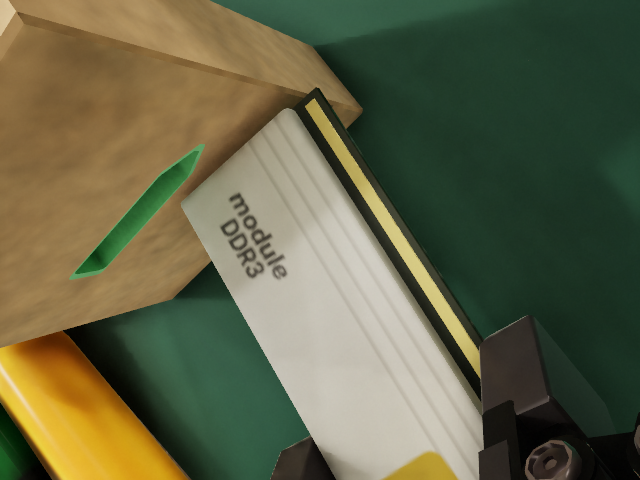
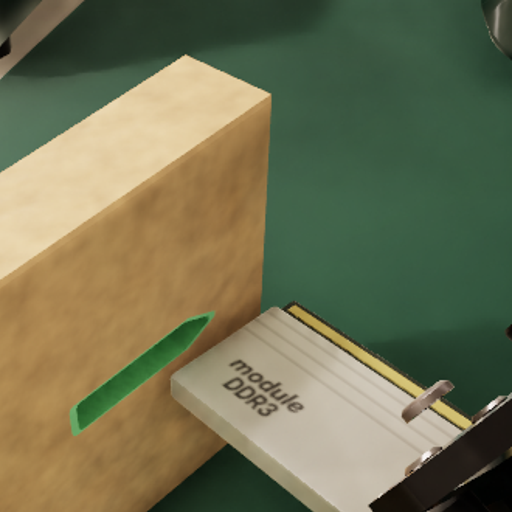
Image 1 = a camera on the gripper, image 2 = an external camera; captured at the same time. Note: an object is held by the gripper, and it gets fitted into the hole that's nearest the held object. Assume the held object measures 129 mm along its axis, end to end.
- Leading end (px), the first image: (248, 148)
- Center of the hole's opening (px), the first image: (139, 215)
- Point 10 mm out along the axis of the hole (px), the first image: (171, 263)
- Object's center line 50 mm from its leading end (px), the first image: (416, 424)
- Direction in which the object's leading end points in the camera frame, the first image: [-0.51, -0.84, 0.19]
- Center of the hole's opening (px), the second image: (145, 366)
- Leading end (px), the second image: (232, 343)
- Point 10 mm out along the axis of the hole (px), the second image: (188, 397)
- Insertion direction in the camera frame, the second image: [-0.65, -0.51, 0.57]
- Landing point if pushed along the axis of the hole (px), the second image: (222, 336)
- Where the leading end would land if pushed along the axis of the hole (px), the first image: (240, 137)
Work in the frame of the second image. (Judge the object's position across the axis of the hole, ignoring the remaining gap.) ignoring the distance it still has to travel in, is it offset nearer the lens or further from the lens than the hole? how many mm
further from the lens, 17 mm
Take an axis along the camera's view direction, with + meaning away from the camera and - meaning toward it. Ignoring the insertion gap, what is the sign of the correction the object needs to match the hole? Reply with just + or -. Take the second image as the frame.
-
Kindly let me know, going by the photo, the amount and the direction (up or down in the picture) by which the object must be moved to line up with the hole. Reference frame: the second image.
Down, 12 mm
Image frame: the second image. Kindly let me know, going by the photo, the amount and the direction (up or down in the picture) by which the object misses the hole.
Up, 12 mm
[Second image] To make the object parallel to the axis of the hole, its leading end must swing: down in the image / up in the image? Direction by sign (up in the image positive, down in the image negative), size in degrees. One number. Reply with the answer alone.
-3
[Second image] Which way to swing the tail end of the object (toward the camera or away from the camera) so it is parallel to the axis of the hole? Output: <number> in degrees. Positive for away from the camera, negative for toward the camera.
+4
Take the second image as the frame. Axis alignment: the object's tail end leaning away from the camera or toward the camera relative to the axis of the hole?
Toward
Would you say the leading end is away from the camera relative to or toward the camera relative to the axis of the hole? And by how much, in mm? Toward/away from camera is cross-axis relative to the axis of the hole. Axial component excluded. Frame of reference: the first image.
Toward, 3 mm
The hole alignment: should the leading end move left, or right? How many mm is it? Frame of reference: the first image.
Left, 21 mm
